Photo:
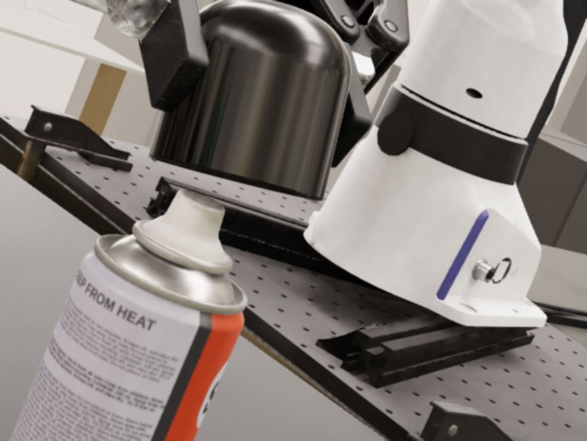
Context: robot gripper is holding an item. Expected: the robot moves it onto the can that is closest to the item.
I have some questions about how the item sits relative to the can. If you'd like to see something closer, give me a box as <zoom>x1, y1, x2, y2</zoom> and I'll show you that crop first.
<zoom>90, 10, 400, 320</zoom>
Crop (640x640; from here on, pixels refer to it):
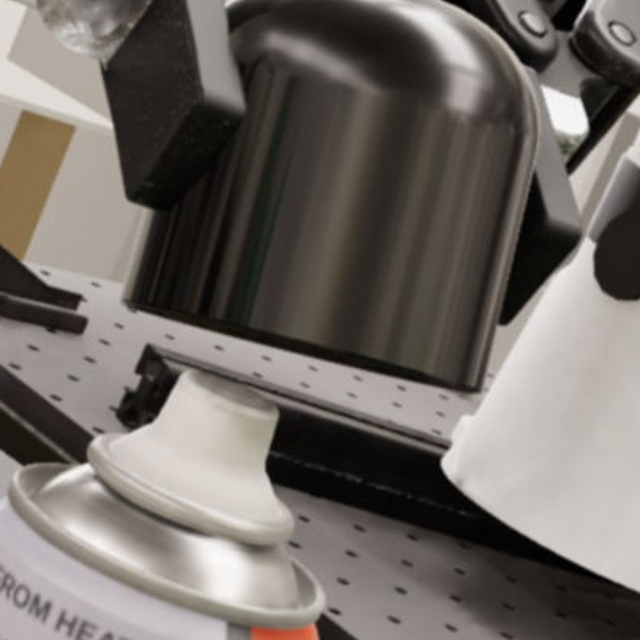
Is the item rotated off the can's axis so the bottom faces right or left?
Right
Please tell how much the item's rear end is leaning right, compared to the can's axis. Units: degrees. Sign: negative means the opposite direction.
-9
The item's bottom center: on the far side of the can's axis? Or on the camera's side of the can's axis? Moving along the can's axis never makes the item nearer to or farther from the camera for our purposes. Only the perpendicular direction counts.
Camera's side
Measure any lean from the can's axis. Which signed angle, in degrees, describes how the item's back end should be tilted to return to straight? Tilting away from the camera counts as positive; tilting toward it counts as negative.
-12°
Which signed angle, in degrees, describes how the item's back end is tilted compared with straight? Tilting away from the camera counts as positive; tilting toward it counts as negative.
+12°
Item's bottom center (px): (300, 349)
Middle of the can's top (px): (231, 390)
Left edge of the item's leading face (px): (118, 303)
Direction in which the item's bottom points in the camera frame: [-0.24, 0.97, -0.01]
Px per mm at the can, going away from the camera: 1.4
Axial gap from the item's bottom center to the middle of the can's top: 1.09 cm
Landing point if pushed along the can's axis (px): (271, 418)
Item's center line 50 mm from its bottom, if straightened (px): (436, 26)
